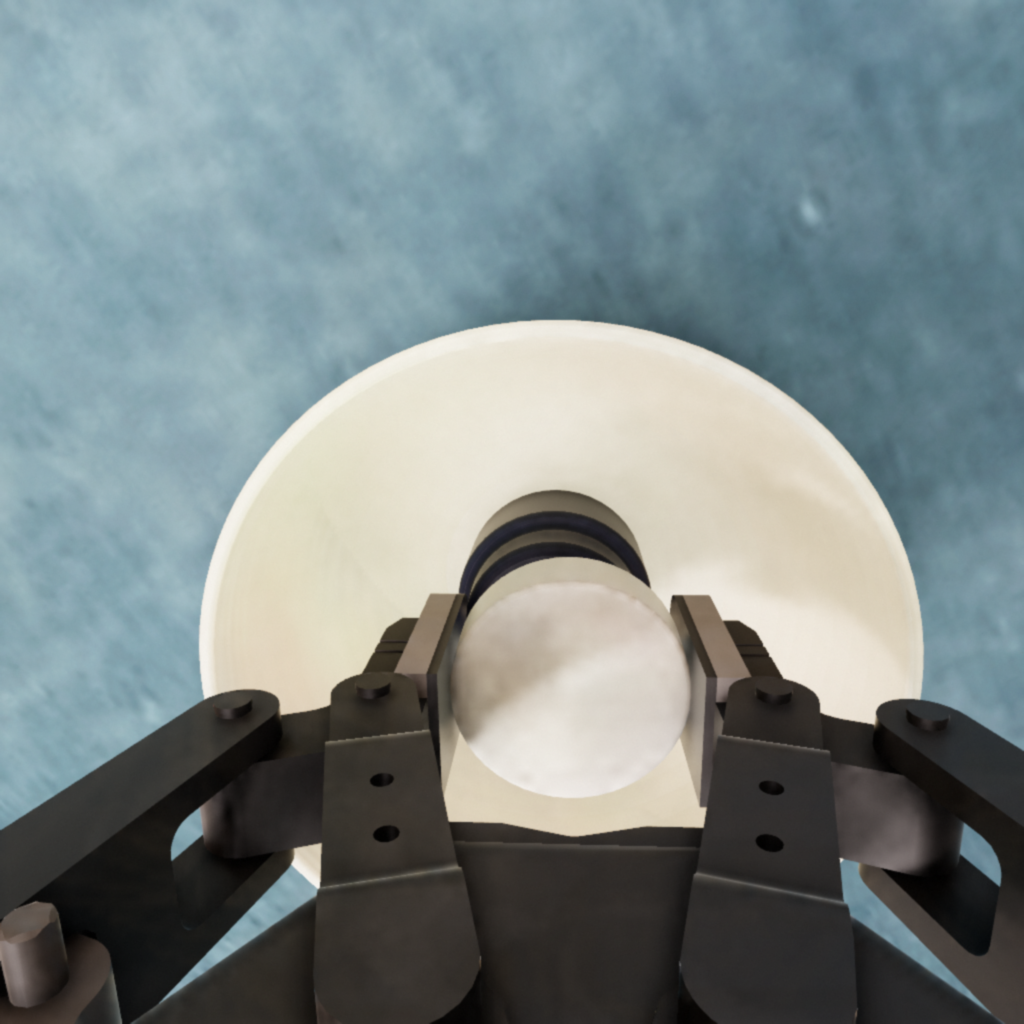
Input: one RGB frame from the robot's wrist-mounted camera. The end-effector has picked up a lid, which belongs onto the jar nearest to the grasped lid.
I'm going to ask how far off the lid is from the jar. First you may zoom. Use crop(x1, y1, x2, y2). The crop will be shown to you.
crop(410, 430, 830, 850)
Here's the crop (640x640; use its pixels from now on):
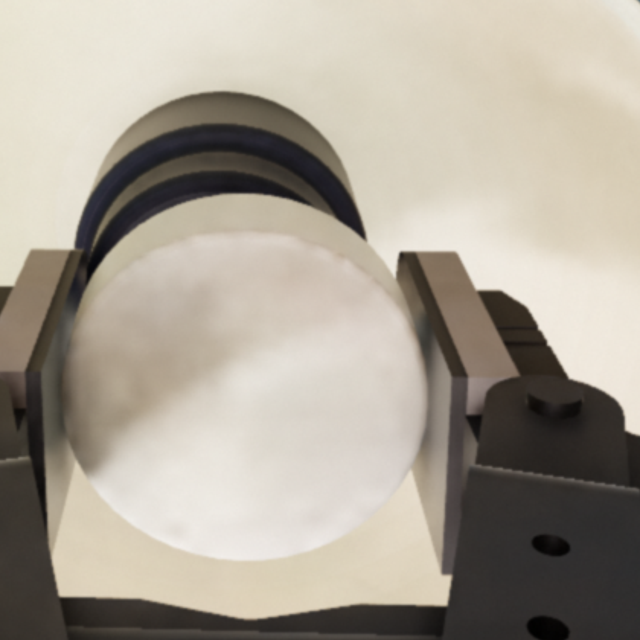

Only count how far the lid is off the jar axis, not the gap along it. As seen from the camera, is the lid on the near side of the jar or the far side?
far

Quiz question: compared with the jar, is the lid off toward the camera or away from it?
Away from it

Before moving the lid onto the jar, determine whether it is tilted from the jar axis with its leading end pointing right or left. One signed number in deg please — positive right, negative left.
0

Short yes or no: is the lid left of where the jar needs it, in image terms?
No

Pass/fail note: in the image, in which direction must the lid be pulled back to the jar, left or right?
Left
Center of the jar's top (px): (218, 306)
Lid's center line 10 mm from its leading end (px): (243, 393)
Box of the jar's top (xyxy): [83, 179, 353, 425]
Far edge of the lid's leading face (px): (240, 501)
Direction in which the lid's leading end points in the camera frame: [0.06, -0.27, 0.96]
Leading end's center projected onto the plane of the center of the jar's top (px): (241, 317)
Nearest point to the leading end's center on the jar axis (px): (217, 340)
